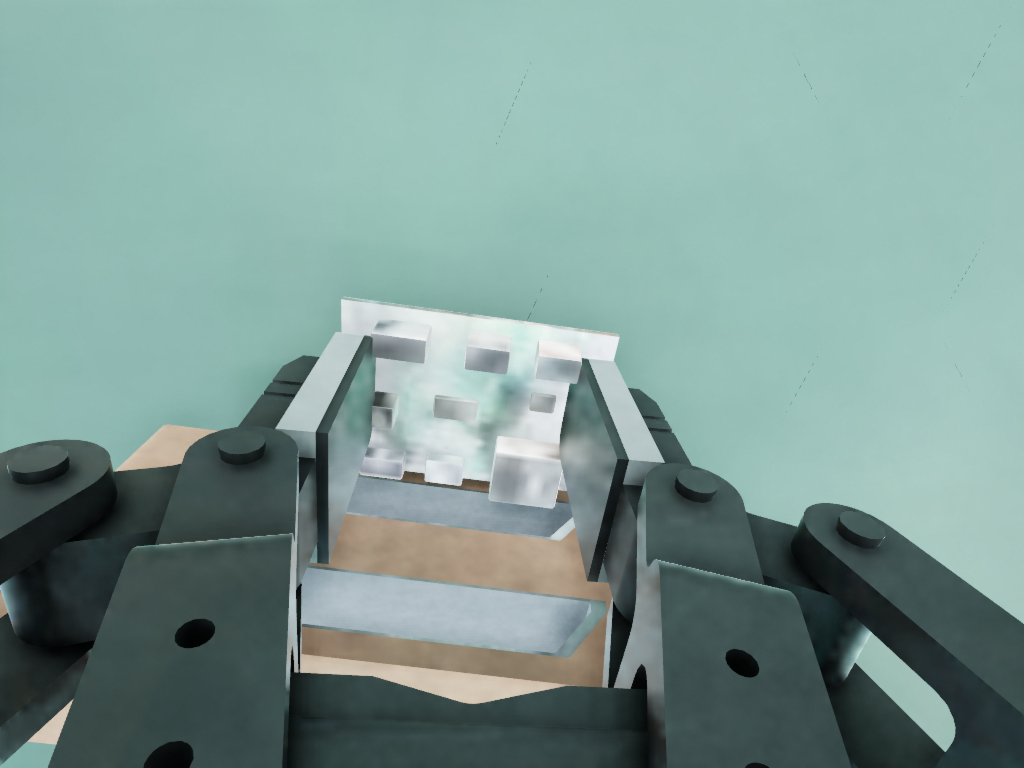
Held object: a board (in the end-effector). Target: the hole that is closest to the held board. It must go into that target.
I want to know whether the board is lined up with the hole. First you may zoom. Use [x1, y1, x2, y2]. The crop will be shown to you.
[250, 220, 770, 740]
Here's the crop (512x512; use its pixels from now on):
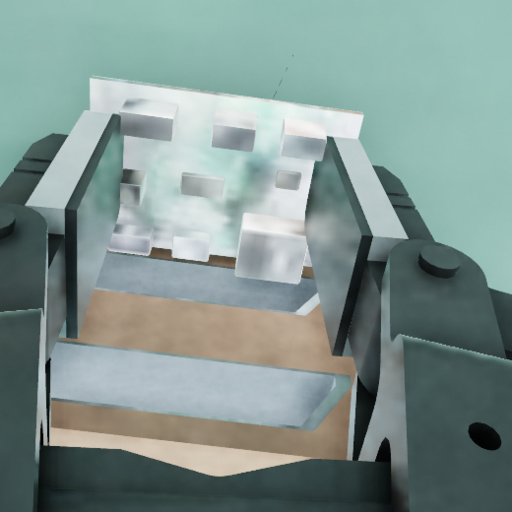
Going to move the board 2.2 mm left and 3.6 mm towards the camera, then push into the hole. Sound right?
Not yet. Tilt the board's back end 3° away from the camera, pivoting on its leading end. Then make that move, and guide it straight in.
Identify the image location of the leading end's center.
[208, 262]
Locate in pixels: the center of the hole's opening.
[195, 281]
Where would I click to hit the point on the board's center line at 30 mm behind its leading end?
[222, 142]
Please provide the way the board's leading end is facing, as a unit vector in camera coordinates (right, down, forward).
[-0.13, 0.86, 0.50]
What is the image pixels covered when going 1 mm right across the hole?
4.7
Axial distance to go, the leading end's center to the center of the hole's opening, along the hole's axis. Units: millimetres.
2.6 mm
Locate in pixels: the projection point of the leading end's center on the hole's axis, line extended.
[196, 271]
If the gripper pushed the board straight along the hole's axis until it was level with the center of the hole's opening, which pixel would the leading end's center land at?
[206, 272]
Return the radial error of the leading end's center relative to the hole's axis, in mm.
4.2 mm
